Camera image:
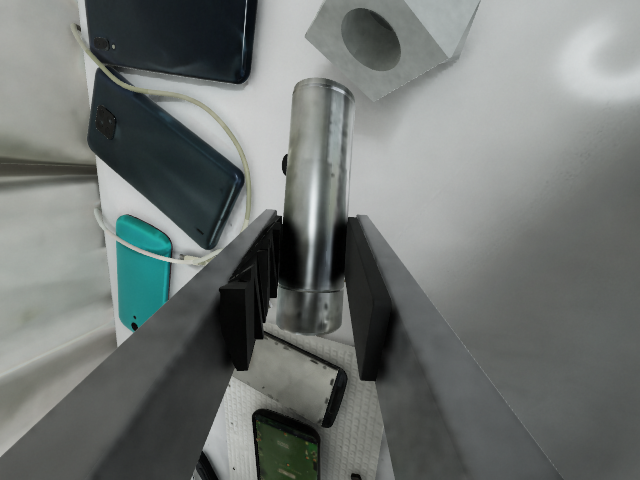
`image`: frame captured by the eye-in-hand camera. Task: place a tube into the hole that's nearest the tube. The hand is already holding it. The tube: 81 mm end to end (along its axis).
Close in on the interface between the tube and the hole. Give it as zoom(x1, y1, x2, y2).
zoom(100, 0, 480, 380)
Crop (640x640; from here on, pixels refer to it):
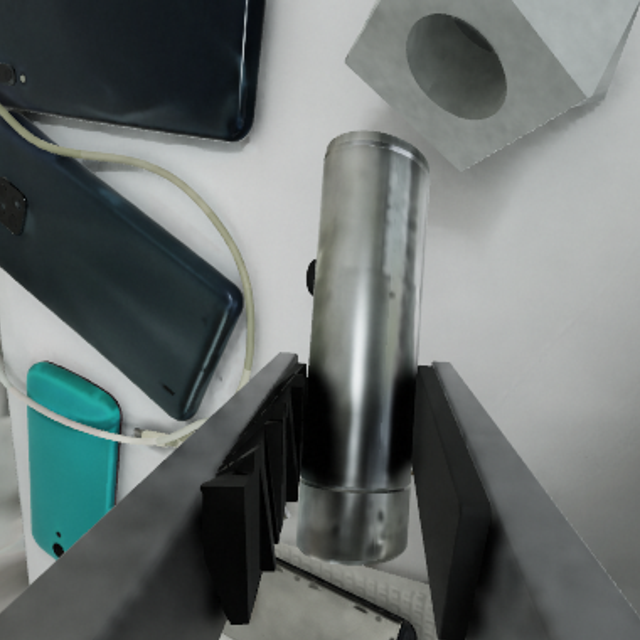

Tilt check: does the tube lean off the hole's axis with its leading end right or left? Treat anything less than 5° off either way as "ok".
Left

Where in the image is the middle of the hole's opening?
(455,73)

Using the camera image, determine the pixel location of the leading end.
(378,163)

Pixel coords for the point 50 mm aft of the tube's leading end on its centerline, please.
(357,397)

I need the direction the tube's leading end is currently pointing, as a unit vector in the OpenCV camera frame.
[0.09, -1.00, 0.01]

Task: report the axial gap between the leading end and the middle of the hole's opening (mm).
25.8 mm

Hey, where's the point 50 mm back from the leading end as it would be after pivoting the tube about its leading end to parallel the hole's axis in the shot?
(271,372)

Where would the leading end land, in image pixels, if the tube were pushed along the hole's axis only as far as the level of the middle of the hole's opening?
(433,57)

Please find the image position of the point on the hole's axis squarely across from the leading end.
(402,178)

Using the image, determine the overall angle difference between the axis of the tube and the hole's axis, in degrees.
22°
